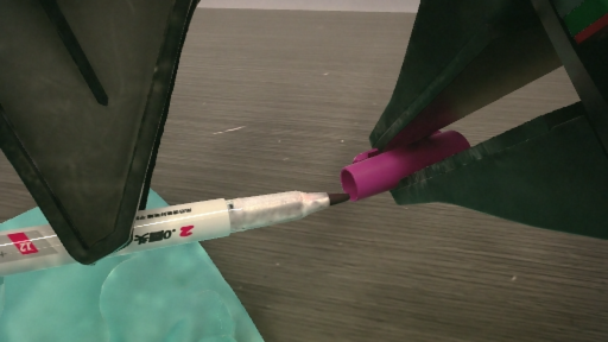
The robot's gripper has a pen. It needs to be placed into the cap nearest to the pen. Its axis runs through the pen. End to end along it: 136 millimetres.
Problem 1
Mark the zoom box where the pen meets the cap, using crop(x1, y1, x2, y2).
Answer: crop(240, 150, 390, 300)
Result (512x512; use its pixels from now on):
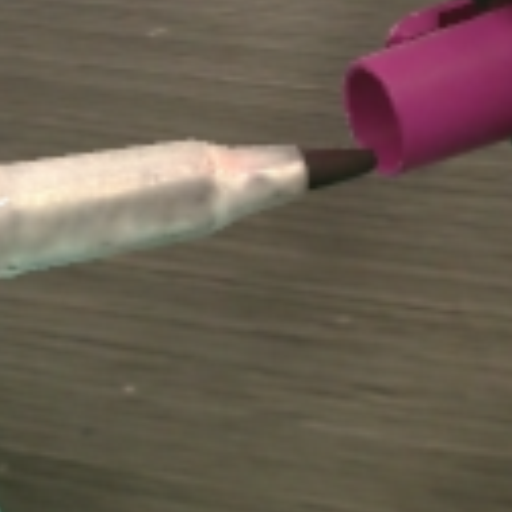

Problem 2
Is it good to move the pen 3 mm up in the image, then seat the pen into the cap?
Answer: No. Swing the pen's back end 9° down in the image, pivoting on its leading end. Then make that move, and push it straight in.
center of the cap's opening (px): (372, 120)
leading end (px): (377, 158)
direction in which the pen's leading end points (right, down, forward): [0.93, -0.13, 0.34]
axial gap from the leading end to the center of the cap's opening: 1 mm
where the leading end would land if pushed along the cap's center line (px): (391, 153)
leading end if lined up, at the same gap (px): (357, 125)
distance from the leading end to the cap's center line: 4 mm
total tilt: 9°
